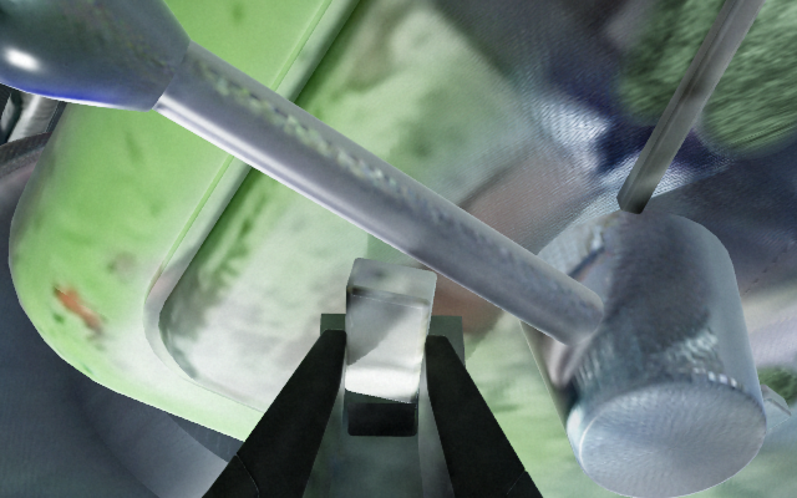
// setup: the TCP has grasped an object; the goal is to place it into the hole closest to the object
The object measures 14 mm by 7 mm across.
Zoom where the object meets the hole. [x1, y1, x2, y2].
[200, 118, 580, 498]
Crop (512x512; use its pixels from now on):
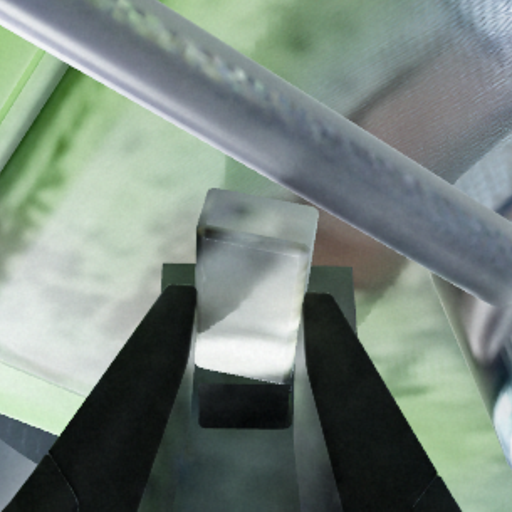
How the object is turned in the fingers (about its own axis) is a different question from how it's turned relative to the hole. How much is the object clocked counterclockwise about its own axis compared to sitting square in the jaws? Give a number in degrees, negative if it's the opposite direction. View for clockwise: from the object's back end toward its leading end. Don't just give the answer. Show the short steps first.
Across its leading end, its midline runs from (198, 348) to (293, 367)
Square in the fingers, that would run from (196, 355) to (294, 360)
So it's rolled about 10° clockwise
Answer: -10
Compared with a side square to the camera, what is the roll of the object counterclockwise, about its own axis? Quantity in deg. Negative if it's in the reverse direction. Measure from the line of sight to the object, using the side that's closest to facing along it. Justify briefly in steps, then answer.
Across its leading end, its midline runs from (198, 348) to (293, 367)
Square to the camera, that would run from (197, 354) to (294, 362)
So it's rolled about 8° clockwise
Answer: -8
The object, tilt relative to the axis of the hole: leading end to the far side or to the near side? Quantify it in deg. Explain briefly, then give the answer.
If it were straight, the object would be seen about 31° from end-on
It's seen about 30° from end-on
Its back end leans 31 - 30 = 1° to the near side, so its leading end points to the far side
Answer: 1° to the far side
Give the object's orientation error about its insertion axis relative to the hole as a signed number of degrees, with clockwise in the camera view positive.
12°
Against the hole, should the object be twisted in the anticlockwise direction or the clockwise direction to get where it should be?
anticlockwise
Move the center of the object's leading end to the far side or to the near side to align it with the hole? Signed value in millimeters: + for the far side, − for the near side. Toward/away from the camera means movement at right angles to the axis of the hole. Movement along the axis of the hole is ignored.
6.1
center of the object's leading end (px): (245, 358)
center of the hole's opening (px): (244, 406)
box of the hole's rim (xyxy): [197, 383, 292, 429]
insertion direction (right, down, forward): [-0.05, 0.64, 0.76]
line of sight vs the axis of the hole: 28°
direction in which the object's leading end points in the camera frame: [-0.06, 0.63, 0.77]
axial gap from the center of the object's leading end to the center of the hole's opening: 25.3 mm
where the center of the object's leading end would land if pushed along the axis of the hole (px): (240, 440)
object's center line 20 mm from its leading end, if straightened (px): (251, 277)
